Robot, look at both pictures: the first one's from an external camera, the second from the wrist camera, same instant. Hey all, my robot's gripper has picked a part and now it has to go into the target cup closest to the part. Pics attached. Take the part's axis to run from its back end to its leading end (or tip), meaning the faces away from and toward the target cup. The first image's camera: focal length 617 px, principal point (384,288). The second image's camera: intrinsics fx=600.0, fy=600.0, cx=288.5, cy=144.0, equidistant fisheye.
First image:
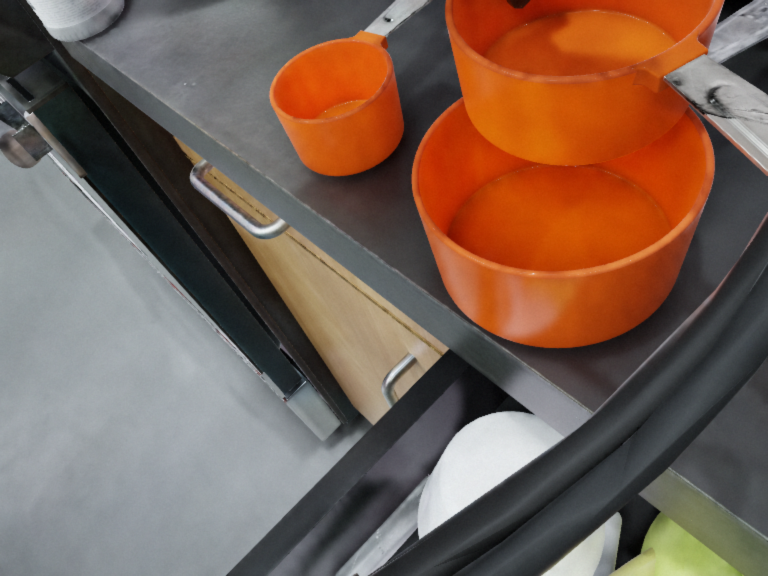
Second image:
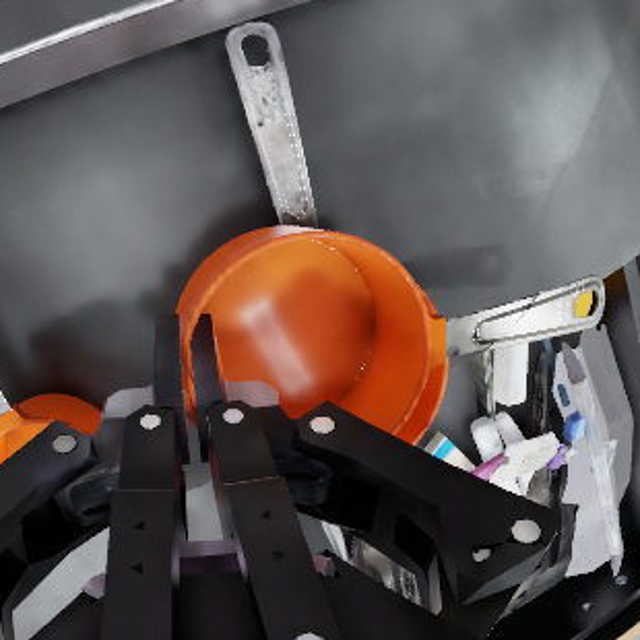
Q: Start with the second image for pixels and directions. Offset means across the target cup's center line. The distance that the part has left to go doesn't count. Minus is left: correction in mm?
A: 20.5 mm
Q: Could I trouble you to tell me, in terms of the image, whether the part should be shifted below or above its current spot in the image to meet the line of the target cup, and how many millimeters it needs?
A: Below, 19.8 mm
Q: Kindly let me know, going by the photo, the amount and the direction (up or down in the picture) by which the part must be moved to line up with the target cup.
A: Down, 19.8 mm
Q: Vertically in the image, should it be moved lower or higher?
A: Lower
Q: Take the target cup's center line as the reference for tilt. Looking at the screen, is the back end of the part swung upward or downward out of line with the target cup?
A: downward
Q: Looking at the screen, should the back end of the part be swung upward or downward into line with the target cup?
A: upward
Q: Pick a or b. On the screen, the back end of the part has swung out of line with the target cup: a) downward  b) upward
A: a
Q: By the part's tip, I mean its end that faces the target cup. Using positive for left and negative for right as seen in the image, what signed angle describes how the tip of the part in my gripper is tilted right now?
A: 3.1°
